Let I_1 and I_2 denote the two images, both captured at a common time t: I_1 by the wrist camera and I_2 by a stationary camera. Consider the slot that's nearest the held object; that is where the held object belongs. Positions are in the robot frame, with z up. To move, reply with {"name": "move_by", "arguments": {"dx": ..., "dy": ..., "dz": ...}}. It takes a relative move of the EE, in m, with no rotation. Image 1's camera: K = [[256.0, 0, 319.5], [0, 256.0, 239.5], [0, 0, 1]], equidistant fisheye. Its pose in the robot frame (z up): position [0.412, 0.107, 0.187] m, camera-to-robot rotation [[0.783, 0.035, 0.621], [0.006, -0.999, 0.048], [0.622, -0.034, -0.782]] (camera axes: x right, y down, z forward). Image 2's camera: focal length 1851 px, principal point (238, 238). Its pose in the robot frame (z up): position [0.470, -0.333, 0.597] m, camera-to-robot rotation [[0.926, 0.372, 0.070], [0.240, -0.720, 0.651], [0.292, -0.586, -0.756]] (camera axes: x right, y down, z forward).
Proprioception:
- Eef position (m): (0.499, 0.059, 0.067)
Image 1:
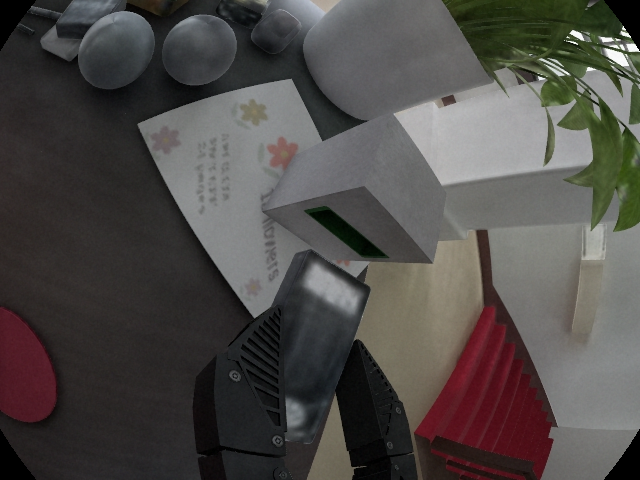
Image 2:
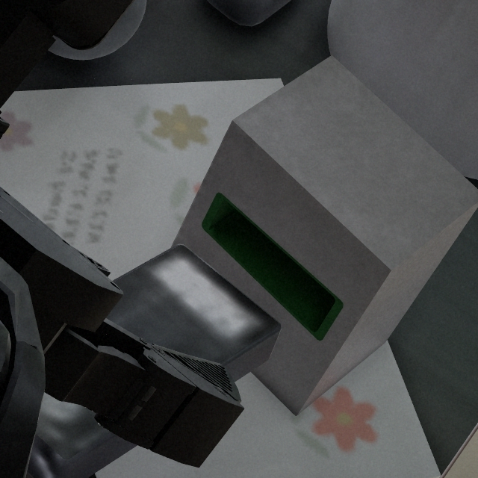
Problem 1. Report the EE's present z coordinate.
0.067
